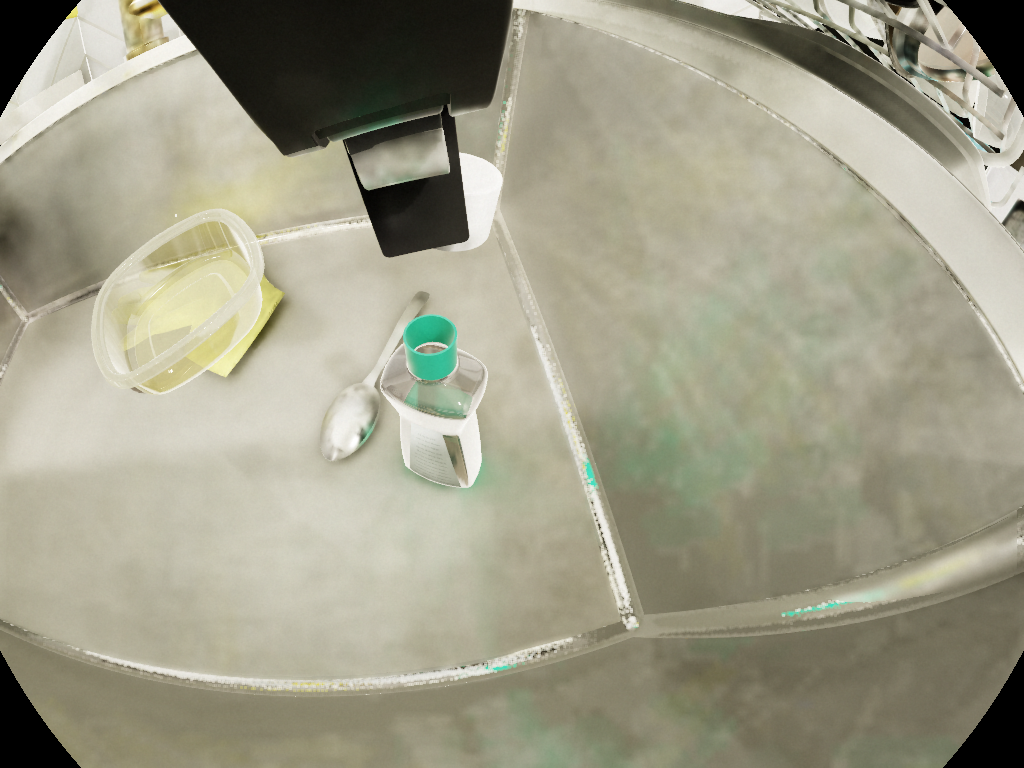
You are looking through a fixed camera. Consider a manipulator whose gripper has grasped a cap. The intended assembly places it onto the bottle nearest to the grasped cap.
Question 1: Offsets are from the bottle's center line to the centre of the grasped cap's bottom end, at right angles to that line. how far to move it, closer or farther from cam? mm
farther, 2.0 mm

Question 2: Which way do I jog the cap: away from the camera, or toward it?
away

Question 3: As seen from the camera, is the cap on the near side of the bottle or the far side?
near

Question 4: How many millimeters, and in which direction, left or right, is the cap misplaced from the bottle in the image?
7.0 mm, right

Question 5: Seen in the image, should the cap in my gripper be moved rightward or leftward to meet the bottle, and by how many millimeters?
Leftward, 7.0 mm

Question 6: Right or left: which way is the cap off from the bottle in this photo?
It's off to the right.

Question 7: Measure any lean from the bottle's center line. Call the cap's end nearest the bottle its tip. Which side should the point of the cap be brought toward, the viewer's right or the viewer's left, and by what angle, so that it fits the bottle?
The viewer's right, 7°

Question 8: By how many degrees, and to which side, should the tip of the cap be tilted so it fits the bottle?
7° to the right

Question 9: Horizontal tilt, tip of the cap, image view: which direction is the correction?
Right

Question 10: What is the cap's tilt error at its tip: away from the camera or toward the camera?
The tip is off by 2° away from the camera.

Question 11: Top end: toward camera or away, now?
toward
